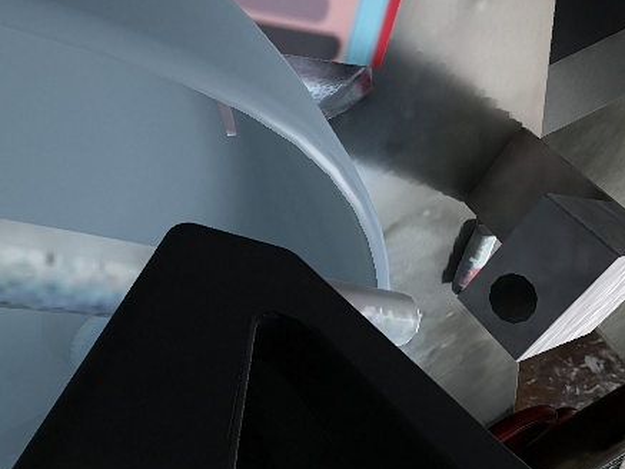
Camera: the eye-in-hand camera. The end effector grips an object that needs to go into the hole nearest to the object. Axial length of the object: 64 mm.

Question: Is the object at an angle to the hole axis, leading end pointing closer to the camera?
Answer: yes

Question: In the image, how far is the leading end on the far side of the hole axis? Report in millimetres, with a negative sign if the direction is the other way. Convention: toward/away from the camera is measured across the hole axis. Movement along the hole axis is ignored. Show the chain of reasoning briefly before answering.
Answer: Leading end at x=405, y=320, hole at x=512, y=298
Gap along the axis ≈ 34.4 mm
Pushed straight in, it lands at x=512, y=298
Its miss has a component of 0.3 px farther from the camera
Scale that way ≈ 5.04 px/mm
Offset = 0.3 / 5.04 = 0.1 mm
So: 0.1

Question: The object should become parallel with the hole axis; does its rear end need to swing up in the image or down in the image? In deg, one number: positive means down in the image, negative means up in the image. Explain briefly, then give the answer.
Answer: Leading end at x=405, y=320
30 mm back along its center line: x=210, y=292
If it were straight, that would be at x=231, y=355
The difference has a component of 67.3 px up in the image
At about 9.62 px/mm, that's 67.3 / 9.62 = 7.0 mm
Its rear end leans asin(7.0 / 30) = 13° that way, so its leading end points down in the image
So: 13

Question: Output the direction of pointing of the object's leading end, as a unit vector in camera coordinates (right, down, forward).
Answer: [0.78, 0.18, 0.59]
